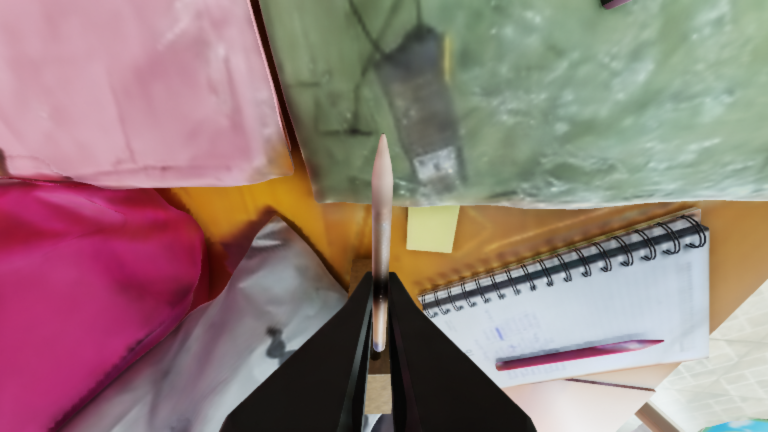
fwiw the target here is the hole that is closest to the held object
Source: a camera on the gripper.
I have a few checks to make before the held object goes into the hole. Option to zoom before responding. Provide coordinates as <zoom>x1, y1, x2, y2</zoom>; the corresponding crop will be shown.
<zoom>340, 280, 440, 380</zoom>
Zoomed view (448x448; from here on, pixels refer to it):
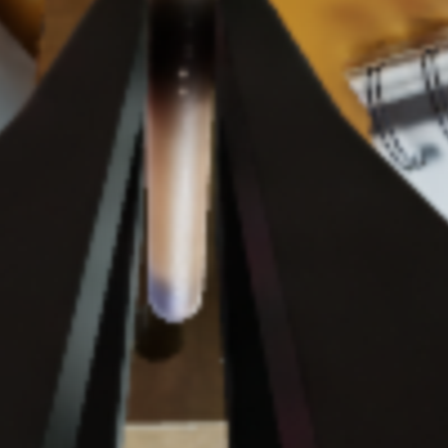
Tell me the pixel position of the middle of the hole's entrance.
[157, 331]
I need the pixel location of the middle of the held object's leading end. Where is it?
[175, 299]
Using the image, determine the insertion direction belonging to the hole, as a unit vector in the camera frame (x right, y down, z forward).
[-0.03, 0.87, 0.49]
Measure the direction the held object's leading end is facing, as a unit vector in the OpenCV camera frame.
[-0.02, 0.81, 0.58]
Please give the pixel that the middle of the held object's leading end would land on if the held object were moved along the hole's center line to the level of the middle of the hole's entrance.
[174, 312]
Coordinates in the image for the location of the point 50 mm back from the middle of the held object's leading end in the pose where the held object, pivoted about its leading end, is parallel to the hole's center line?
[184, 28]
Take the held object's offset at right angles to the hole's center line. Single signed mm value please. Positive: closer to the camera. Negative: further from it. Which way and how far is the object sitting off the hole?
-2.6
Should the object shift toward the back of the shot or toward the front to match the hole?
Toward the front
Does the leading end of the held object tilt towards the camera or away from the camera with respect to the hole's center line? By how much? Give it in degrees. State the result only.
away, 6°
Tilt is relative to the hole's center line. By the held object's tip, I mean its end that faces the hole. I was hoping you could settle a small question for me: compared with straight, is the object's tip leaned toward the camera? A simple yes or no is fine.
No
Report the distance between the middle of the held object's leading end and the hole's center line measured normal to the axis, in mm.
3.5 mm
